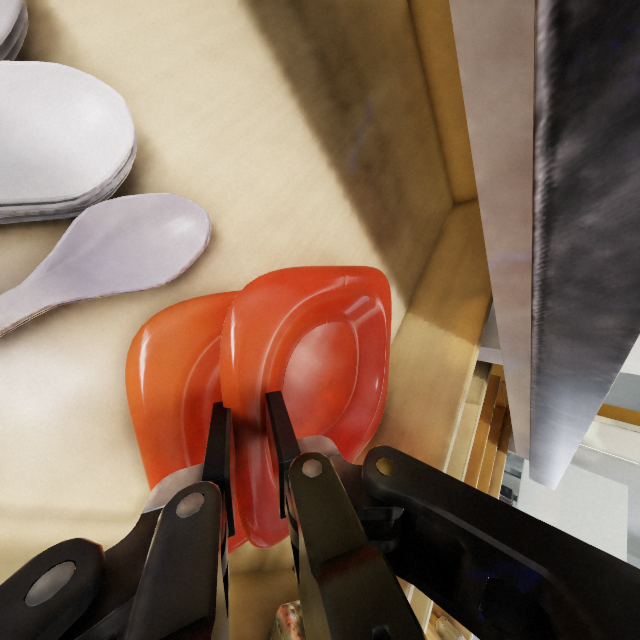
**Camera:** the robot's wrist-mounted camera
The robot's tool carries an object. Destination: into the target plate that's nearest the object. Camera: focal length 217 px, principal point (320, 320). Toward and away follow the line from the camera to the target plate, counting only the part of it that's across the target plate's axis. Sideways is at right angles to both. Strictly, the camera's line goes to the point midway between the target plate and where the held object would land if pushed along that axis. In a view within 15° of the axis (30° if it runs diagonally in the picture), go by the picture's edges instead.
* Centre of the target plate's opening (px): (292, 403)
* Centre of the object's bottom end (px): (325, 377)
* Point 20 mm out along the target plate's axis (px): (310, 415)
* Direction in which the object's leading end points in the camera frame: [-0.76, -0.13, 0.64]
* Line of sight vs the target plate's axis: 43°
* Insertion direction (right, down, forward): [-0.67, -0.09, 0.74]
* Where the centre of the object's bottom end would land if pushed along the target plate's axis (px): (314, 372)

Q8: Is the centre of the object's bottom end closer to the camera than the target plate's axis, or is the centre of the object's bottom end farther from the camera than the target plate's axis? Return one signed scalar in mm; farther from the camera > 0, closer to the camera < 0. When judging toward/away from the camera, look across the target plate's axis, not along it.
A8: +6.7

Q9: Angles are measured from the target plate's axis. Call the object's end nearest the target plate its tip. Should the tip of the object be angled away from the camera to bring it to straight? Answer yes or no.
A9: yes

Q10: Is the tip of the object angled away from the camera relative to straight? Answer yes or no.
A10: no
